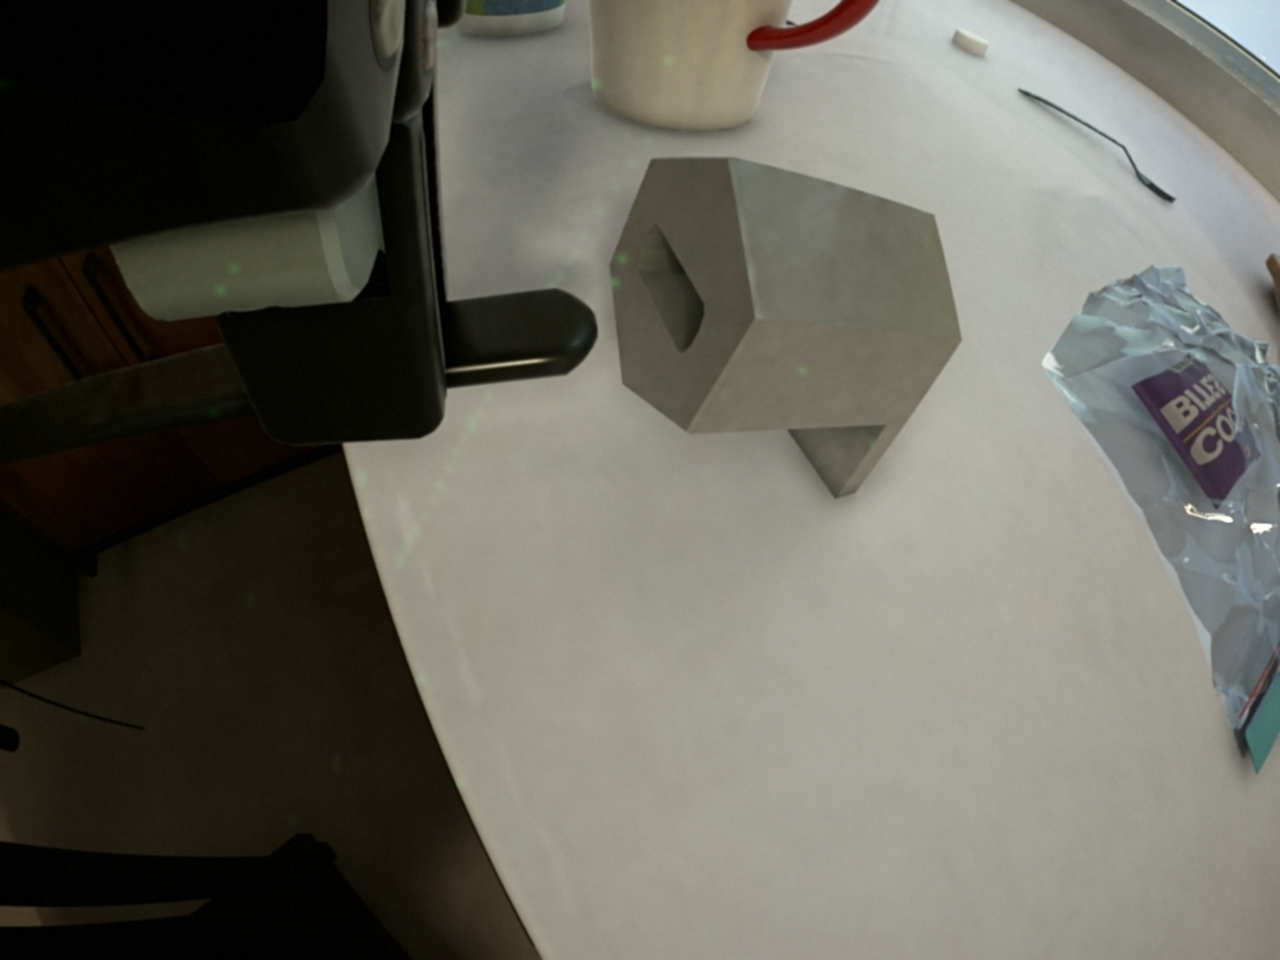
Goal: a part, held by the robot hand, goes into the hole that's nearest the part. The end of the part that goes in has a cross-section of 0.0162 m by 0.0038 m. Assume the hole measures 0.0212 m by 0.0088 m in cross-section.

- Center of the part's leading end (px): (596, 325)
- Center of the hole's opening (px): (667, 285)
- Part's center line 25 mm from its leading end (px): (395, 348)
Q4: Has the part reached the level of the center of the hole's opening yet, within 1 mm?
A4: No
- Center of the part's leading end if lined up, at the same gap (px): (577, 279)
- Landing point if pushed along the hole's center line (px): (691, 328)
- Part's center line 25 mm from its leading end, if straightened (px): (387, 327)
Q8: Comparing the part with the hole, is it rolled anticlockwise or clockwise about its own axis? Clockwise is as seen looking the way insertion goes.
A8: Anticlockwise
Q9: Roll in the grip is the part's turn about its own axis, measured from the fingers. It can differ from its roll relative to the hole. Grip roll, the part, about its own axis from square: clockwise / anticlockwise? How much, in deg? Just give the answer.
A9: 9 degrees anticlockwise
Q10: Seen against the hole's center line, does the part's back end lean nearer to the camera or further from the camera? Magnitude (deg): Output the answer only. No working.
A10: 19 degrees further
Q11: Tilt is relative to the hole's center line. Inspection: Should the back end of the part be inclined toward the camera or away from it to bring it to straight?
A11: The back end should be inclined 19° toward the camera.
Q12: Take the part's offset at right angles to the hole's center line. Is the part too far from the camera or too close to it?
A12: Too close to the camera, by 7 mm.
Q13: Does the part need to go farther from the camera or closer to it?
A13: Farther from the camera, by 7 mm.
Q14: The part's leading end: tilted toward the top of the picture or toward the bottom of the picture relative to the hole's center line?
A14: Up
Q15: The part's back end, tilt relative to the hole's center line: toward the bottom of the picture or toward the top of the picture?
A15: Down
